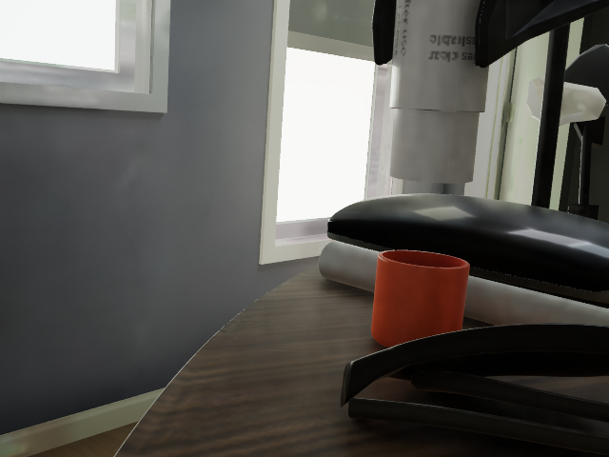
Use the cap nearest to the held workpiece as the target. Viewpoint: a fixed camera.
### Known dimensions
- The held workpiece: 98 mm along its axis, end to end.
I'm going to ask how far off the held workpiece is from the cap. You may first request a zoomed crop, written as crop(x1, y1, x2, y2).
crop(259, 0, 609, 350)
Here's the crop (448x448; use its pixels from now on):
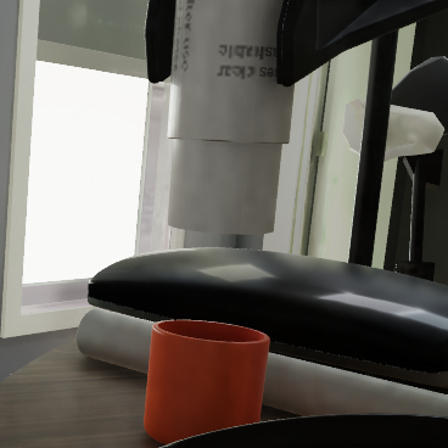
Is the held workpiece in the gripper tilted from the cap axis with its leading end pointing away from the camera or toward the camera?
Away
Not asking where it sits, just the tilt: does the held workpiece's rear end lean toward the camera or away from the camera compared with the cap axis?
Toward
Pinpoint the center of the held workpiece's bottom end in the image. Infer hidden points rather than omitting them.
[220, 227]
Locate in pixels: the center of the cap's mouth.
[210, 330]
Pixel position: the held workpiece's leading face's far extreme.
[220, 221]
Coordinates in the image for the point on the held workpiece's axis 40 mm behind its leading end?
[235, 42]
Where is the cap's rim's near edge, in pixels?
[209, 340]
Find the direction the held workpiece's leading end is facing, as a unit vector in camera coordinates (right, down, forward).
[-0.04, 0.98, 0.20]
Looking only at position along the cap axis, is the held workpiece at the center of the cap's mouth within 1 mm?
No
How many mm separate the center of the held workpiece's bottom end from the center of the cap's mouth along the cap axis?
23.6 mm
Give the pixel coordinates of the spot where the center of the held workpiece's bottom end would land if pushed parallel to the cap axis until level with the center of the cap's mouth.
[209, 330]
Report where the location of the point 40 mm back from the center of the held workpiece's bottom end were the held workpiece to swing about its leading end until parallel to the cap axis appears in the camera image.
[239, 44]
